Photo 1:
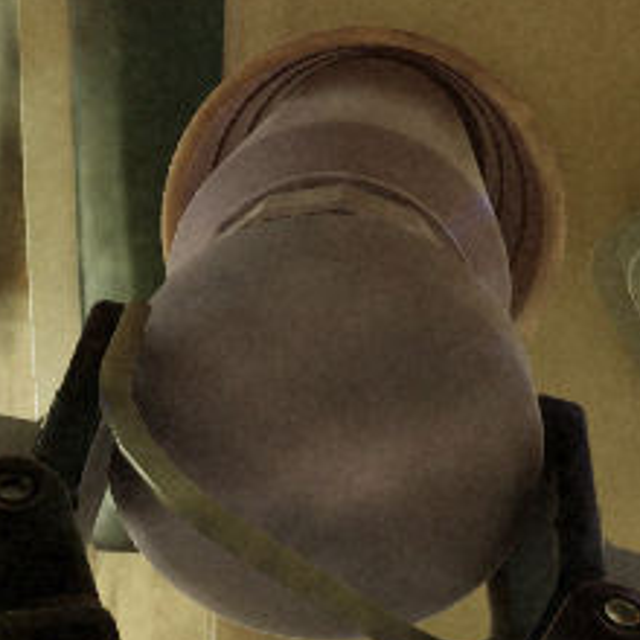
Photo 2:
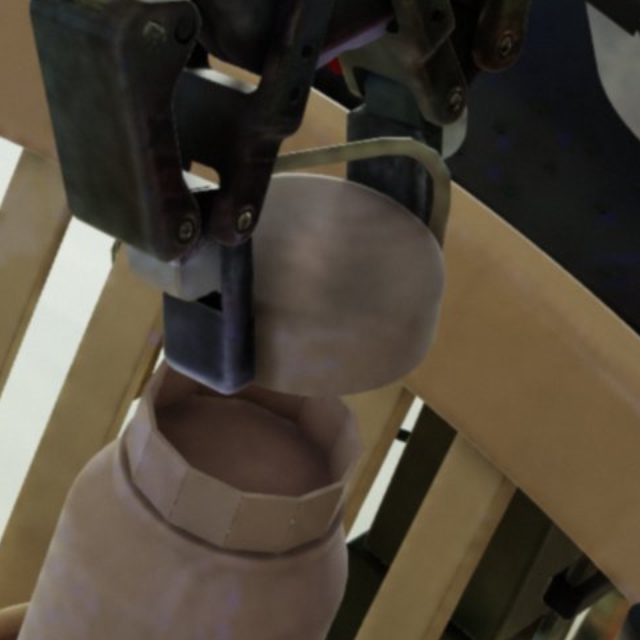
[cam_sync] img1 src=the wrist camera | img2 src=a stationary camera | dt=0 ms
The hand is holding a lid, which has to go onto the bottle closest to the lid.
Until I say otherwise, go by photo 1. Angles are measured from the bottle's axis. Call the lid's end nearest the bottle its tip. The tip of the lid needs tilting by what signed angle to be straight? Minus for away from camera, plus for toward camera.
-9.3°

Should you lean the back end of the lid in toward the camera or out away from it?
toward

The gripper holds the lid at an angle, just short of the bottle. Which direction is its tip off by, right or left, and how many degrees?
Left, 3.4 degrees

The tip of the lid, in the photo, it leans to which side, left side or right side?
left

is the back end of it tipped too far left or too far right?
right

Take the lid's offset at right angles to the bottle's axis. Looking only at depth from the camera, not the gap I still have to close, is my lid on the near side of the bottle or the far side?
It's on the near side.

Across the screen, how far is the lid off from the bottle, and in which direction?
2.1 mm to the right

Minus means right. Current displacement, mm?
-2.1 mm
